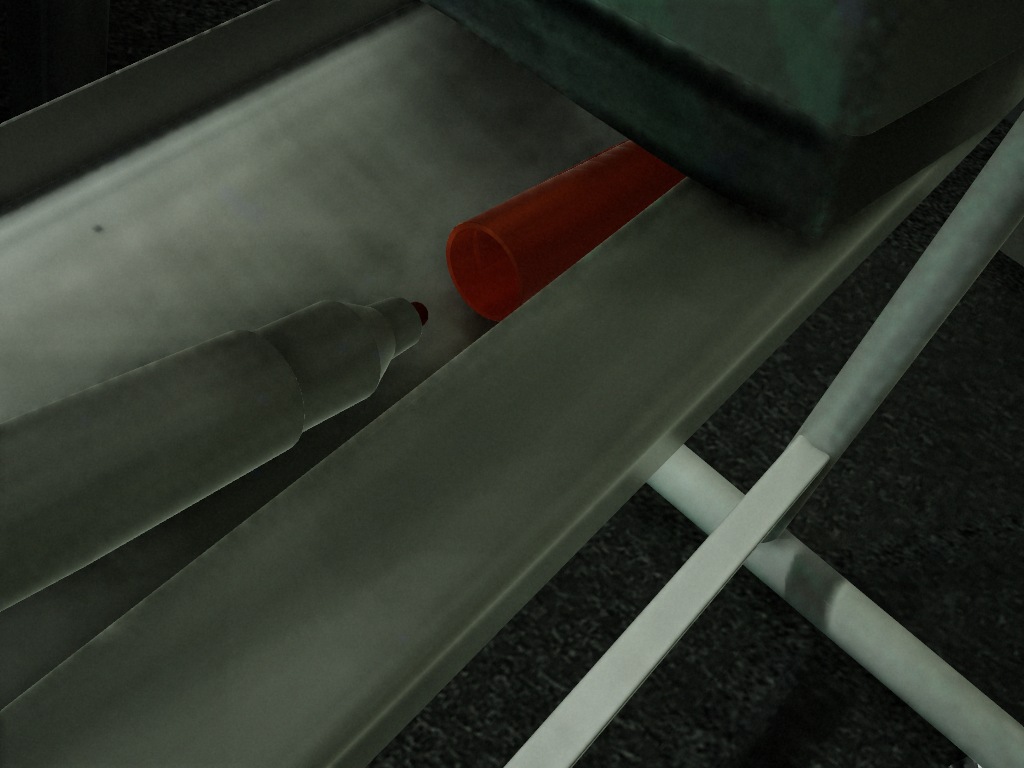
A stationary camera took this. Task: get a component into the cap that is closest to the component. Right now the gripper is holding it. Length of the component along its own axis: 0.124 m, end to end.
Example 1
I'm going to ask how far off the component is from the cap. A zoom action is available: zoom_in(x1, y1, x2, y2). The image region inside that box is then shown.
zoom_in(170, 90, 600, 520)
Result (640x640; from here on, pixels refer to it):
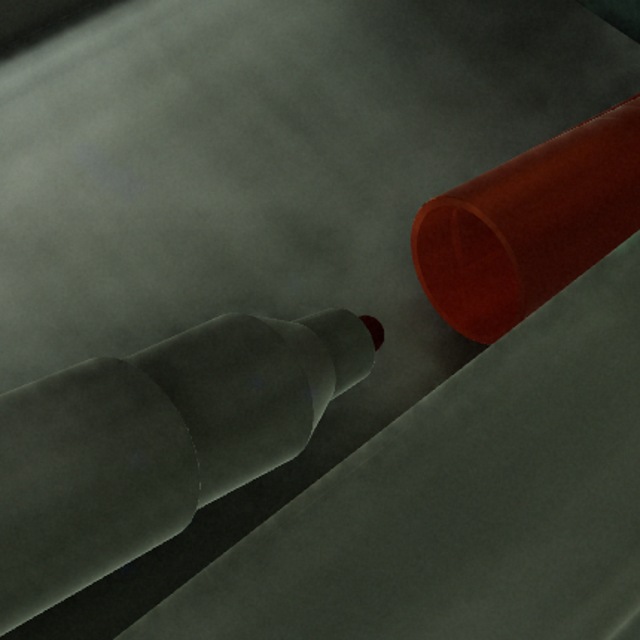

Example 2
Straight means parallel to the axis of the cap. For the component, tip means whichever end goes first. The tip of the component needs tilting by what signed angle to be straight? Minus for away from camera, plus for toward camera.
+8°

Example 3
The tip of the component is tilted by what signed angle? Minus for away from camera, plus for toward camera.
-8°

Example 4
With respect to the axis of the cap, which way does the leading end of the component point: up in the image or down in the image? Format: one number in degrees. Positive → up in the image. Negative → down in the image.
-2

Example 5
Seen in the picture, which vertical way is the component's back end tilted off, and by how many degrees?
Up, 2°

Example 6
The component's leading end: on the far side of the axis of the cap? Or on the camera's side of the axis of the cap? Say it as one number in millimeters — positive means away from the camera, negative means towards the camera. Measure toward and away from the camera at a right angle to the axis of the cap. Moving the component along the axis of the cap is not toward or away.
-5

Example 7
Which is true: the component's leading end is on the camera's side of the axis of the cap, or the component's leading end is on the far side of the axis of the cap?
Camera's side
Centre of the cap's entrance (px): [466, 271]
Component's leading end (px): [376, 329]
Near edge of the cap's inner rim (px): [505, 249]
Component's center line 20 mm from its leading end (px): [221, 404]
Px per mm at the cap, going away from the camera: 6.2
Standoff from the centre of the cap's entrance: 17 mm
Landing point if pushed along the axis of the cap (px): [498, 261]
